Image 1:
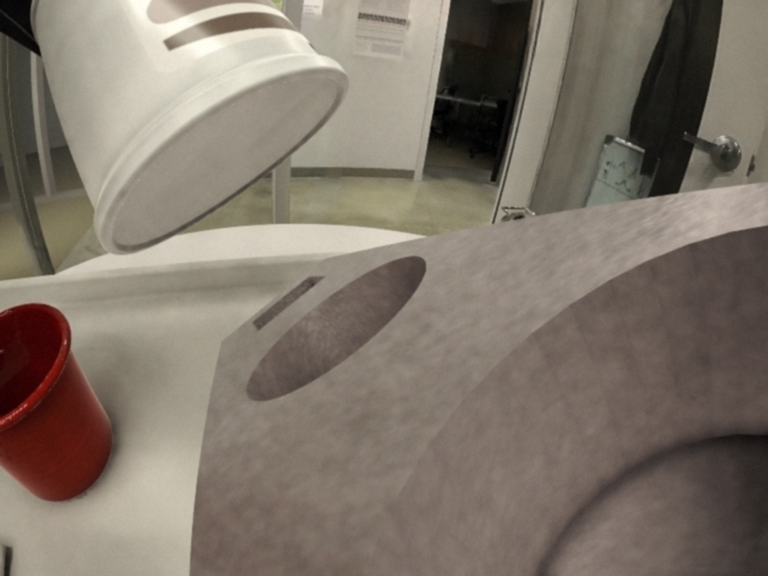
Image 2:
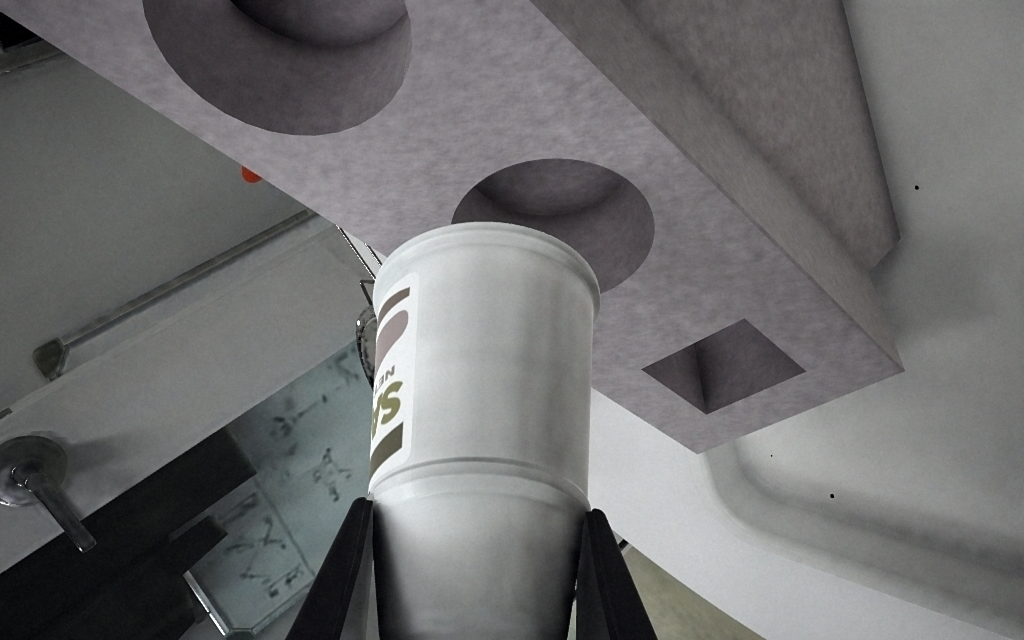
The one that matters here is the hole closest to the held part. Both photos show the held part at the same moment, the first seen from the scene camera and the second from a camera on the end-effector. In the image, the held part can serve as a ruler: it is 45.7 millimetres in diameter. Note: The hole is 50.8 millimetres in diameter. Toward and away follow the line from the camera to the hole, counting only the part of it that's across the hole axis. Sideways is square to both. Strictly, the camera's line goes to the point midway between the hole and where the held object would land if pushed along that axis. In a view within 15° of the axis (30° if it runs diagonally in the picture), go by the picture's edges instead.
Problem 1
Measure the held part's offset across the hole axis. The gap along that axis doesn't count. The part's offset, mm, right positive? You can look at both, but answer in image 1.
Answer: 1.6 mm
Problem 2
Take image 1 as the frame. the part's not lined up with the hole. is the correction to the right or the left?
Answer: to the left
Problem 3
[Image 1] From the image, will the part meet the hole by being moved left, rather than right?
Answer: Yes
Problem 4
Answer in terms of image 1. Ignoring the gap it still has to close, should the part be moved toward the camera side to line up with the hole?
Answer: No
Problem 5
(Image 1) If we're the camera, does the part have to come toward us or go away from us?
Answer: away from us
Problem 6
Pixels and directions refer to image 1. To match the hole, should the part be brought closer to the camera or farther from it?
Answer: Farther
